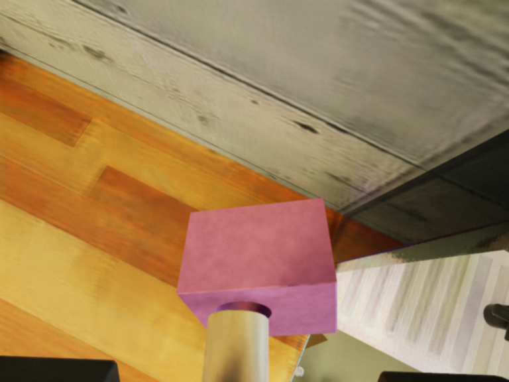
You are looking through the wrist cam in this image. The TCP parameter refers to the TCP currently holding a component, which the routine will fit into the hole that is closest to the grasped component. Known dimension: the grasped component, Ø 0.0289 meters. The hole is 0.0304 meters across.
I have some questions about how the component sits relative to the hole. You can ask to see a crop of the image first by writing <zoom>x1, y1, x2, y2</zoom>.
<zoom>140, 202, 320, 382</zoom>
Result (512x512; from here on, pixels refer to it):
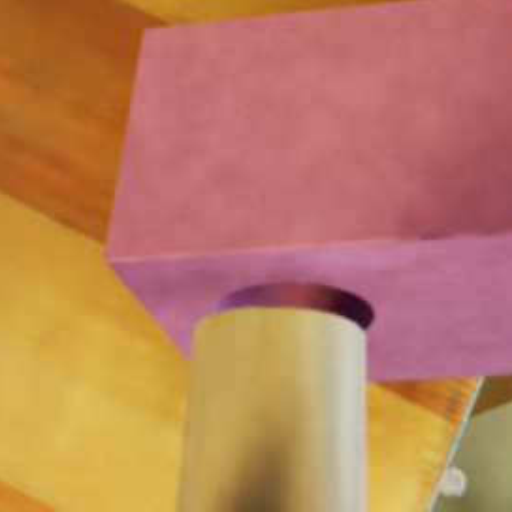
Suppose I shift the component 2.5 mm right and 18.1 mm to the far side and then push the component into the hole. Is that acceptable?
Not yet. Swing the component's rear end 5° to the near side, pivoting on its leading end. Then make that move, and guide it straight in.
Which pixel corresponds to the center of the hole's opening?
x=294, y=315
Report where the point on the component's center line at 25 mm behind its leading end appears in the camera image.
x=271, y=500
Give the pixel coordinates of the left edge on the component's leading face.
x=194, y=327
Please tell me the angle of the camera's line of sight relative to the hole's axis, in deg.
69°
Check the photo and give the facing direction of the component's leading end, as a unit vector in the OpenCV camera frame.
[0.02, -0.80, 0.59]
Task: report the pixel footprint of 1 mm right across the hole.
5.3
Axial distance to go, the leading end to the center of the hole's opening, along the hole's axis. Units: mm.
9.7 mm
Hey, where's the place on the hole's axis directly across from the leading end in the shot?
x=292, y=368
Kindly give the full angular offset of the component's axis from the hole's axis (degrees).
5°
